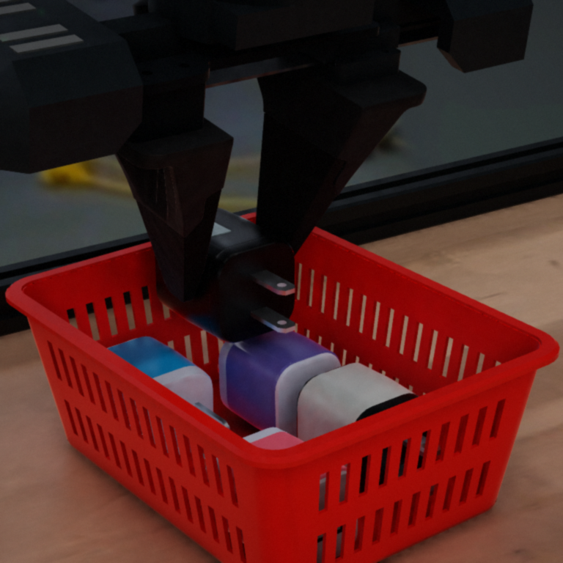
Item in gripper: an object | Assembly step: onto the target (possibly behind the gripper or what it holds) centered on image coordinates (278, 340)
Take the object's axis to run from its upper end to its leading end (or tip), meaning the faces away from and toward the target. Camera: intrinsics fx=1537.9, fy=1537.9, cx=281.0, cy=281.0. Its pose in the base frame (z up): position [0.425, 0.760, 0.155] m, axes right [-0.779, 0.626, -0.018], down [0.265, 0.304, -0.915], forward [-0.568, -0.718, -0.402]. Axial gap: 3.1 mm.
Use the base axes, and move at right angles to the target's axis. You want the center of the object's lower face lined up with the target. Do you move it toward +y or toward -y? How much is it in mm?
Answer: 19 mm +y
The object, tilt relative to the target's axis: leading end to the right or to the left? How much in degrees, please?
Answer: 1° left
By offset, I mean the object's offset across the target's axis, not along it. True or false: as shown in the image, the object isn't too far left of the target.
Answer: False
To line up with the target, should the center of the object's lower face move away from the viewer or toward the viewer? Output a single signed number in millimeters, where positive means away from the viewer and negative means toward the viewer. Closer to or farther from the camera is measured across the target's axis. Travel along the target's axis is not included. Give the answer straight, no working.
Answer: -11
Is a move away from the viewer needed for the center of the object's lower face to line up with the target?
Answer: No
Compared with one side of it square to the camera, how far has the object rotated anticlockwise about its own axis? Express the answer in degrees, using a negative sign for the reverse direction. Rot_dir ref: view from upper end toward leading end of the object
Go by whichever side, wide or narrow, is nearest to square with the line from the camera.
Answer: 35
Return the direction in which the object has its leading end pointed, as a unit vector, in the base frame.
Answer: [0.01, -0.01, -1.00]
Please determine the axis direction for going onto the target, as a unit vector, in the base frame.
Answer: [0.00, 0.00, -1.00]
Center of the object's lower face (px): (224, 319)
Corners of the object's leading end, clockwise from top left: (163, 309), (222, 291), (288, 329), (227, 349)
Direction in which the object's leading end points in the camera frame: [0.00, 0.91, 0.41]
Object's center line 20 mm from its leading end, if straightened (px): (222, 262)
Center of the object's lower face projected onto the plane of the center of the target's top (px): (225, 327)
